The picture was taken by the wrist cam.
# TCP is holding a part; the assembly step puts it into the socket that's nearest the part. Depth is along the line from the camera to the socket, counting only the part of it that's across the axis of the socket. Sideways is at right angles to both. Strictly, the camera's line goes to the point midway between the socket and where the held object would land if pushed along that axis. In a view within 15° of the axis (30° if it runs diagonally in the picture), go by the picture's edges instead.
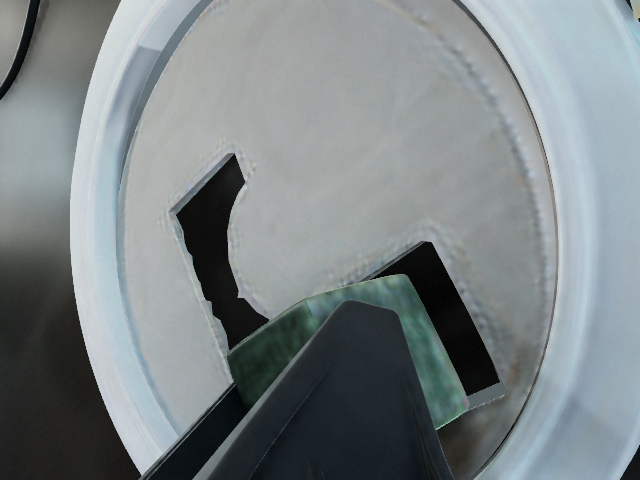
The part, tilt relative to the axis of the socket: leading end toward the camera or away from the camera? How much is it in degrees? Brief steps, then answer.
Leading end at (391, 360)
10 mm back along its center line: (360, 373)
If it were straight, that would be at (364, 370)
The difference has a component of 4.9 px away from the camera
At about 3.91 px/mm, that's 4.9 / 3.91 = 1.3 mm
Its tail end leans asin(1.3 / 10) = 7° that way, so its leading end points toward the camera
So: Toward, 7°
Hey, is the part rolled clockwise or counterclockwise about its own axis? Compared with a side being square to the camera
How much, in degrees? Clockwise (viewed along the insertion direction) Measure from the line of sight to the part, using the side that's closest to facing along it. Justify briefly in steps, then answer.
Across its leading end, its midline runs from (362, 298) to (421, 426)
Square to the camera, that would run from (364, 297) to (419, 427)
So it's rolled about 3° counterclockwise
So: Counterclockwise, 3°
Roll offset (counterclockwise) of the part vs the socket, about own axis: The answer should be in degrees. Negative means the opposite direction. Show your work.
Across its leading end, its midline runs from (362, 298) to (421, 426)
Matched to the socket, that would run from (361, 298) to (422, 426)
So it's rolled about 1° clockwise
So: -1
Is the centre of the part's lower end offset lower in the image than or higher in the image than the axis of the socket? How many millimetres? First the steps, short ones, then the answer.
Leading end at (391, 360), socket at (400, 347)
Gap along the axis ≈ 2.1 mm
Pushed straight in, it lands at (396, 358)
Its miss has a component of 9.1 px down in the image
Scale that way ≈ 4.75 px/mm
Offset = 9.1 / 4.75 = 1.9 mm
So: Lower, 1.9 mm
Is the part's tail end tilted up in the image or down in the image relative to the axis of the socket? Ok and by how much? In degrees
Down, 1°
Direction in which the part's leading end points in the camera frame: [0.71, -0.11, 0.70]
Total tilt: 7°
